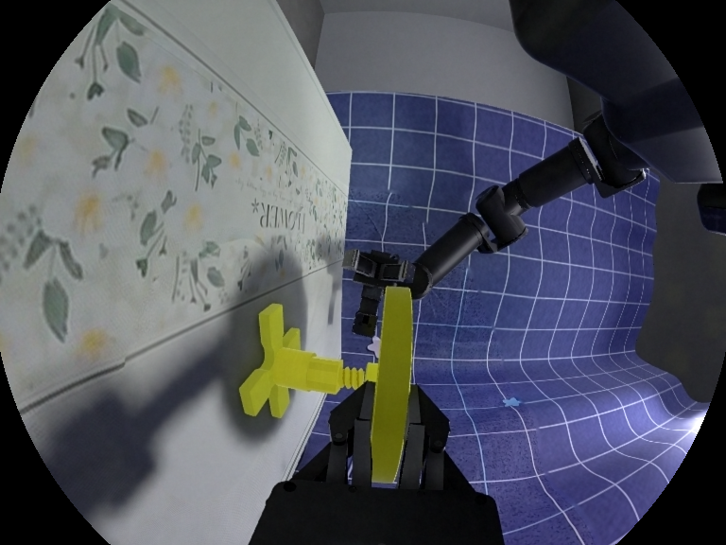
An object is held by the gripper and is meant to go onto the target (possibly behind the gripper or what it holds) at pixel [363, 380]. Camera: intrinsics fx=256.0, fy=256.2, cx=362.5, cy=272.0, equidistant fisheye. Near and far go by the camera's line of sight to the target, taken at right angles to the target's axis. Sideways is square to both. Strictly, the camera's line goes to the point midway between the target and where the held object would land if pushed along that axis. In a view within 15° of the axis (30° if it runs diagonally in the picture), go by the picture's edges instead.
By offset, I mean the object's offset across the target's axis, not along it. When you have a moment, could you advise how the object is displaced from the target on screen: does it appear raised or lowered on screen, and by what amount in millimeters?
Lowered, 1.7 mm
